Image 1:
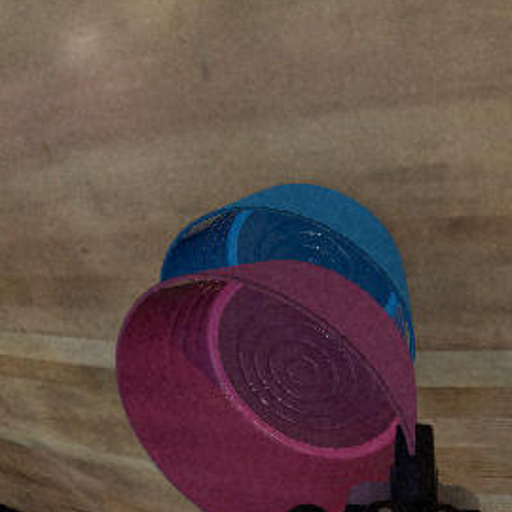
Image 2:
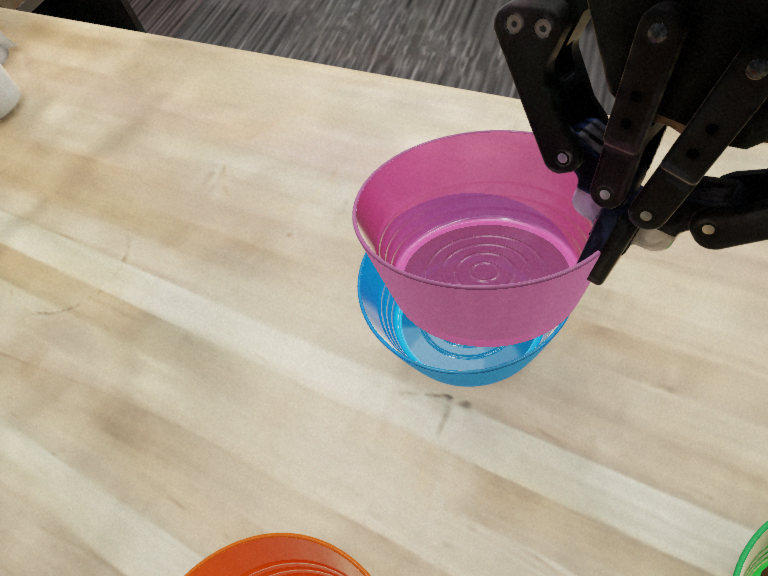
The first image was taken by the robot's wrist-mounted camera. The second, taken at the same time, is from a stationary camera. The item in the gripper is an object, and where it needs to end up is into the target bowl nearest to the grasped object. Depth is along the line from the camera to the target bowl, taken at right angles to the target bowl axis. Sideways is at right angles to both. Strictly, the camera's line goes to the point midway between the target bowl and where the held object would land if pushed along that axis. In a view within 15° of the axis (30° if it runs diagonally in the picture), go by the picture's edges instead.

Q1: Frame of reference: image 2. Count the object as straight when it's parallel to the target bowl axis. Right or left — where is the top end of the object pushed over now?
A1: It is pushed over to the right.

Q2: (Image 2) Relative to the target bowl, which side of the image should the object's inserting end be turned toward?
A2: Right

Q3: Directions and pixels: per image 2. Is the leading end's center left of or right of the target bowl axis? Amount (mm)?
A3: 10.3 mm right

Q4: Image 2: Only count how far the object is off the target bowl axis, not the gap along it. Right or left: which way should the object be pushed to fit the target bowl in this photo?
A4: It should be pushed to the left.

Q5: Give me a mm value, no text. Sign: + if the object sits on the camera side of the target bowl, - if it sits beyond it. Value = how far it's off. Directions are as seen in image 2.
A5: 12.8

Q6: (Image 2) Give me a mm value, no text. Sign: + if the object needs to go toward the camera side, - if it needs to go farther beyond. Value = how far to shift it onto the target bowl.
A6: -12.8

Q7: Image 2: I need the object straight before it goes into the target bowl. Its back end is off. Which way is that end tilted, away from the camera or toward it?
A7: Away from the camera.

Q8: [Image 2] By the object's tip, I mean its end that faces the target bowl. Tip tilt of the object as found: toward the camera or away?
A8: As found, the tip is tilted 12° toward the camera.
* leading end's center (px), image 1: (305, 366)
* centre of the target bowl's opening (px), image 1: (279, 331)
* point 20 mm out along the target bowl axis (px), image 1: (263, 362)
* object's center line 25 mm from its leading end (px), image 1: (278, 399)
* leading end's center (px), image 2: (484, 277)
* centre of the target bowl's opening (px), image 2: (464, 273)
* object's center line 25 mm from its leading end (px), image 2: (483, 238)
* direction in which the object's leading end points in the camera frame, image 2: [0.14, 0.72, 0.68]
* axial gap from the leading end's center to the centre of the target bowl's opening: 13.9 mm
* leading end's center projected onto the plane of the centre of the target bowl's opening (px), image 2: (485, 291)
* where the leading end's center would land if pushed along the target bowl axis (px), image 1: (315, 344)
